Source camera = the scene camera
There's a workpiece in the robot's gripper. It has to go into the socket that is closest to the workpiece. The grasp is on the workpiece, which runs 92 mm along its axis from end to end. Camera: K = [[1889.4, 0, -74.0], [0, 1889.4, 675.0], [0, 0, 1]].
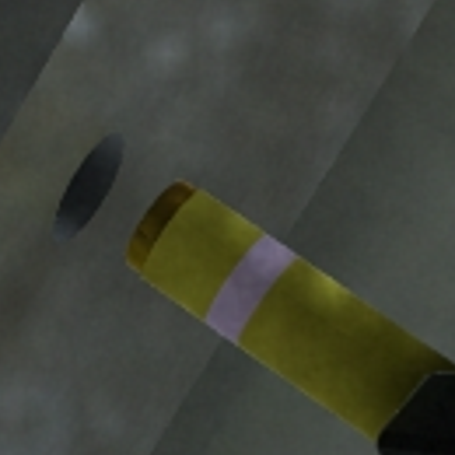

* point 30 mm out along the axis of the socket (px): [418, 384]
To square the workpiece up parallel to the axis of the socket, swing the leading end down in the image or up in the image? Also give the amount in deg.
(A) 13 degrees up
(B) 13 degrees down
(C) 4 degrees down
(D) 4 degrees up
C
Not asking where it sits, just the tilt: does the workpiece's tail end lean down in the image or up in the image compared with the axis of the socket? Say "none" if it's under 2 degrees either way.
down
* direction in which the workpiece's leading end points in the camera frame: [-0.78, -0.60, 0.17]
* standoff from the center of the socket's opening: 6 mm
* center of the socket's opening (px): [89, 188]
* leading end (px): [151, 219]
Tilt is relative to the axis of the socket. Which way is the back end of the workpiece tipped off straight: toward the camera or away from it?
The back end is tipped away from the camera.
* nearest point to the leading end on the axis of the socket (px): [148, 223]
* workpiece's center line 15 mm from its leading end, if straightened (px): [314, 317]
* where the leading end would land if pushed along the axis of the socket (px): [91, 184]
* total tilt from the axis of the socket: 6 degrees
